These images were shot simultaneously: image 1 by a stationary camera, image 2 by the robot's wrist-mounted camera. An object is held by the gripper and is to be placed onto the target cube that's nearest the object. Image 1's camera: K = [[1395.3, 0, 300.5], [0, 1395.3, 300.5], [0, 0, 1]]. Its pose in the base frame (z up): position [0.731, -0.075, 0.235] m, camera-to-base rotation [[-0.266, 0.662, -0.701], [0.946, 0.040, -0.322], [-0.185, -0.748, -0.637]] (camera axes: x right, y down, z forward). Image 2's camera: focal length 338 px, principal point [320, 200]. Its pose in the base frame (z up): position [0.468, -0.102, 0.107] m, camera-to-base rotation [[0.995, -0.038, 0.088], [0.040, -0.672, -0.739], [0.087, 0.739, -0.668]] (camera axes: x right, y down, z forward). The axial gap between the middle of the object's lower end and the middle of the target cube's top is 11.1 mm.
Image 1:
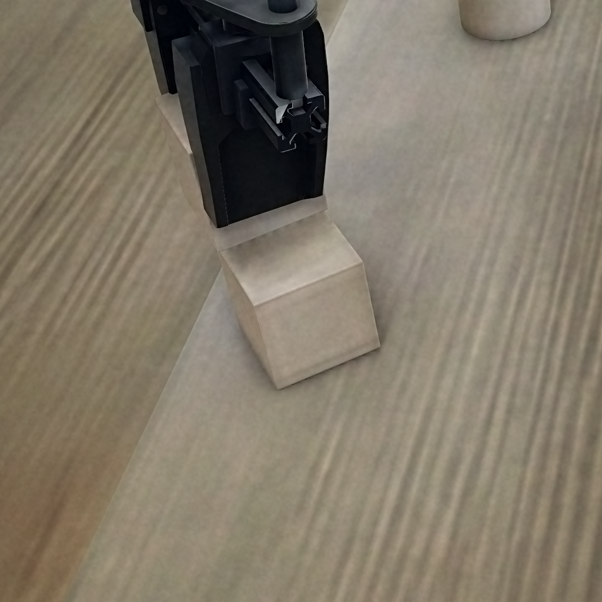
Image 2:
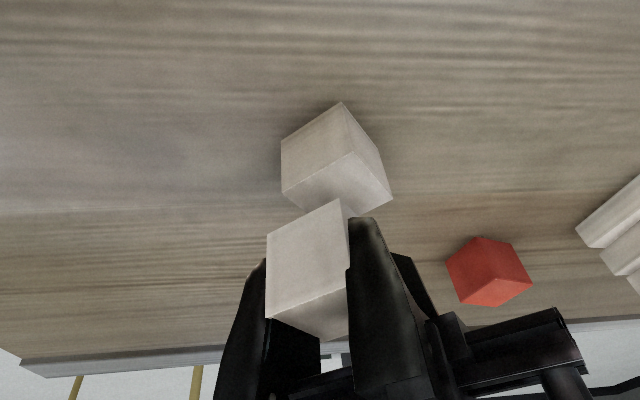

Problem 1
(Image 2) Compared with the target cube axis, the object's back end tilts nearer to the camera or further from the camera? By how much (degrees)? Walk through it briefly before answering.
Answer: Leading end at [326, 236]
20 mm back along its center line: [332, 290]
If it were straight, that would be at [332, 290]
The difference has a component of 0.3 px further from the camera
At about 1.55 px/mm, that's 0.3 / 1.55 = 0.2 mm
Its back end leans asin(0.2 / 20) = 1° that way, so its leading end points nearer to the camera
Answer: 1 deg further
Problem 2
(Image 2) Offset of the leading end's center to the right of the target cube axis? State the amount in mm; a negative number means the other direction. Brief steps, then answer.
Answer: Leading end at [326, 236], target cube at [339, 196]
Gap along the axis ≈ 11.1 mm
Pushed straight on, it lands at [323, 211]
Its miss has a component of 18.3 px to the left
Scale that way ≈ 2.82 px/mm
Offset = 18.3 / 2.82 = 6.5 mm
Answer: -6.5
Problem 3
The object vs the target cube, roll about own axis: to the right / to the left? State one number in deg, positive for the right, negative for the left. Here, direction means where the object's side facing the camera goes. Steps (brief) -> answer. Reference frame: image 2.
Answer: Across its leading end, its midline runs from [293, 251] to [362, 219]
Matched to the target cube, that would run from [293, 252] to [362, 219]
So it's rolled about 1° to the right
Answer: +1
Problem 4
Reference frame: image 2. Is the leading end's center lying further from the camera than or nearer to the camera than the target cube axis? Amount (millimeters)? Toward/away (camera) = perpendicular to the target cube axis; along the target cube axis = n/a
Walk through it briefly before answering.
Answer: Image 2: leading end at [326, 236], target cube at [339, 196]
Image 1: leading end at [254, 201], target cube at [287, 251]
Let g be the gap along the axis, d the offset away from image 2's camera, and s the offset to the right in image 2
s ≈ -6.5 mm
In image 2 it looks 12.6 mm out along the axis: 0.74 g + 0.67 d + 0.02 s = 12.6
In image 1 it looks -4.8 mm across the axis (right is positive): -0.96 d - 0.27 s = -4.8
Solving: g = 11.0 mm, d = 6.8 mm
Answer: 6.8 mm further
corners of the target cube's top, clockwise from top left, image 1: [214, 242], [318, 201], [363, 260], [253, 305]
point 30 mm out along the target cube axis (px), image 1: [262, 150]
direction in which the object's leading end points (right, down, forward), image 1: [0.19, 0.75, 0.63]
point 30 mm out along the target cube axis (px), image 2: [352, 272]
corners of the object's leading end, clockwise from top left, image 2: [266, 234], [339, 196], [382, 238], [316, 267]
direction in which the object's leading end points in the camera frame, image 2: [-0.08, -0.75, 0.66]
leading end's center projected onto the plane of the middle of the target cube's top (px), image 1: [263, 236]
